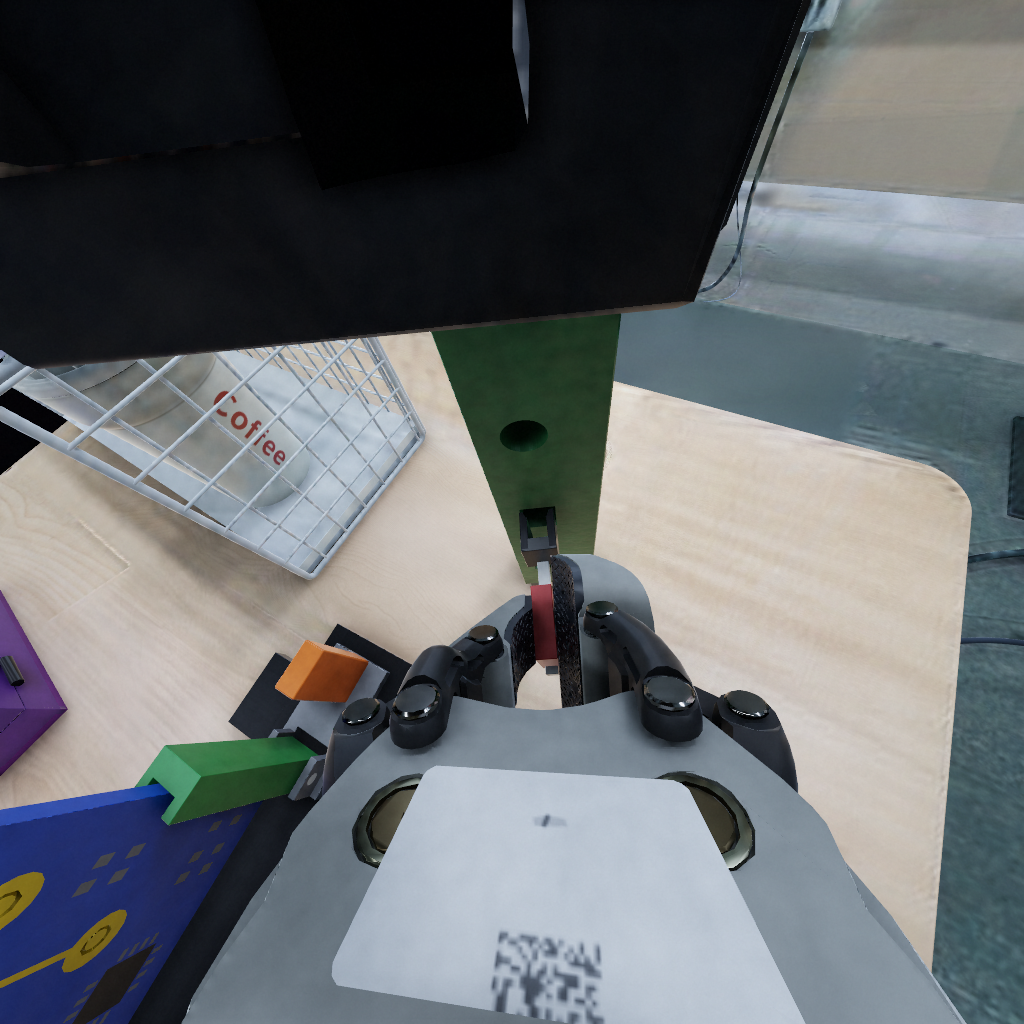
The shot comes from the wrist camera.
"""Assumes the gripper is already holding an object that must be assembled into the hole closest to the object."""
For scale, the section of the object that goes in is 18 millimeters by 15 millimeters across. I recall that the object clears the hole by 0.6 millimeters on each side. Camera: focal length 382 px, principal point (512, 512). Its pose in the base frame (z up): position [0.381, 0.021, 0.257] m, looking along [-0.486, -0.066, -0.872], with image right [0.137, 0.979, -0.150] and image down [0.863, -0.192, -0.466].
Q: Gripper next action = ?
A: Roll the object 3° clockwise, as seen from its rear end. Move the object 3.7 mm away from the camera. Then push it straight in.
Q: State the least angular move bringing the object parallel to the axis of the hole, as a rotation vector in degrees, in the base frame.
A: [0, 1, 0]
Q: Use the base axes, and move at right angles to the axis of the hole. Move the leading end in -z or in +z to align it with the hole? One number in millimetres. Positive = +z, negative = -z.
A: -3.7
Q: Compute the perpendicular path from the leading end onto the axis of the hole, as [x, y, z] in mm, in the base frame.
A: [0.0, 0.1, -3.7]
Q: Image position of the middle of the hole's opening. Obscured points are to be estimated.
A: (538, 517)
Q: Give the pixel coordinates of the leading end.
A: (538, 519)
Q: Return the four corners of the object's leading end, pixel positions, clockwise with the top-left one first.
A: (518, 512), (552, 507), (556, 526), (525, 530)
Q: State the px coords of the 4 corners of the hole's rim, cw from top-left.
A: (519, 509), (555, 506), (556, 525), (524, 528)
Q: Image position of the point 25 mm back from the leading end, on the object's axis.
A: (542, 571)
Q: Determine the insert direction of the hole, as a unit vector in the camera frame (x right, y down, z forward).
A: [-0.03, -0.88, 0.48]
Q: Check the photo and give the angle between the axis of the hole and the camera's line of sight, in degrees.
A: 63
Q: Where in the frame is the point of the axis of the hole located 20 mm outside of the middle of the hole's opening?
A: (541, 557)
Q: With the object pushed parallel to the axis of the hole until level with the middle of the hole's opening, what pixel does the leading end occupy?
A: (537, 514)
